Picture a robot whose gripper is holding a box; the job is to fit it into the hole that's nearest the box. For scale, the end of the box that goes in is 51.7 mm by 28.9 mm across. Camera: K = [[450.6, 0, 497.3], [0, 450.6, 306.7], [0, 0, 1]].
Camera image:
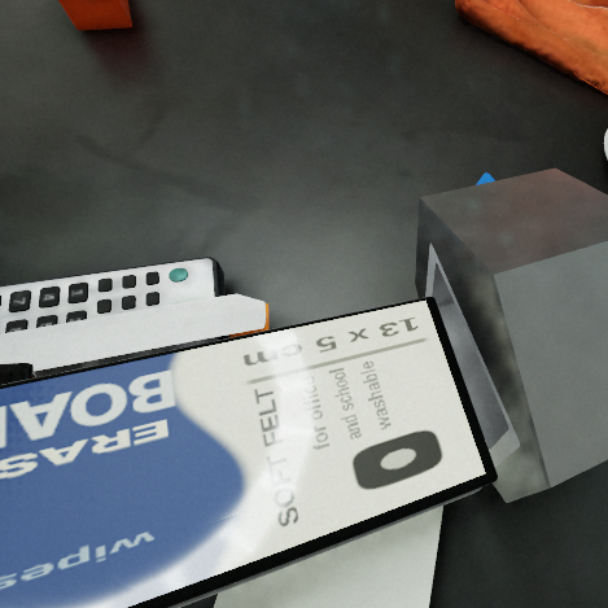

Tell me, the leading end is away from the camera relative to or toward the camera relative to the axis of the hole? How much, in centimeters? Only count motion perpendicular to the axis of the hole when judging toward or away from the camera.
toward, 1.25 cm
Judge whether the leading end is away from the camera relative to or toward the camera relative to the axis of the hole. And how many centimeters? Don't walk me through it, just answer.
toward, 1.25 cm
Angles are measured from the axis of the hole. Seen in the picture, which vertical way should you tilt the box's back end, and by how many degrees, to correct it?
Down, 4°
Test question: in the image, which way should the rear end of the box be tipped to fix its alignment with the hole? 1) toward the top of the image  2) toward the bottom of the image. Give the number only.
2
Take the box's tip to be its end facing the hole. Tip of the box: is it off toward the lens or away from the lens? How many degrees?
Away from the lens, 3°
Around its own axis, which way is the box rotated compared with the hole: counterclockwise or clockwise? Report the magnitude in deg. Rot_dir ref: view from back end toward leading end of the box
clockwise, 1 degree
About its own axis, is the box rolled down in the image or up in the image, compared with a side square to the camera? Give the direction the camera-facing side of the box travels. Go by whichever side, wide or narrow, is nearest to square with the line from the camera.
up
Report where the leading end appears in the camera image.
(456, 395)
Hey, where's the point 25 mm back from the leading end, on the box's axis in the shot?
(367, 422)
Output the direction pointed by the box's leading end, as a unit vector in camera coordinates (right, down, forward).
[0.91, -0.21, 0.37]
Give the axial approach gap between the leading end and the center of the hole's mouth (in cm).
0.86 cm
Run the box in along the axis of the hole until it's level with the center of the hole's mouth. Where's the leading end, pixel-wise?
(483, 384)
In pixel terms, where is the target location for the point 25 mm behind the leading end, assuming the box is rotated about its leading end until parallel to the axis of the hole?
(369, 428)
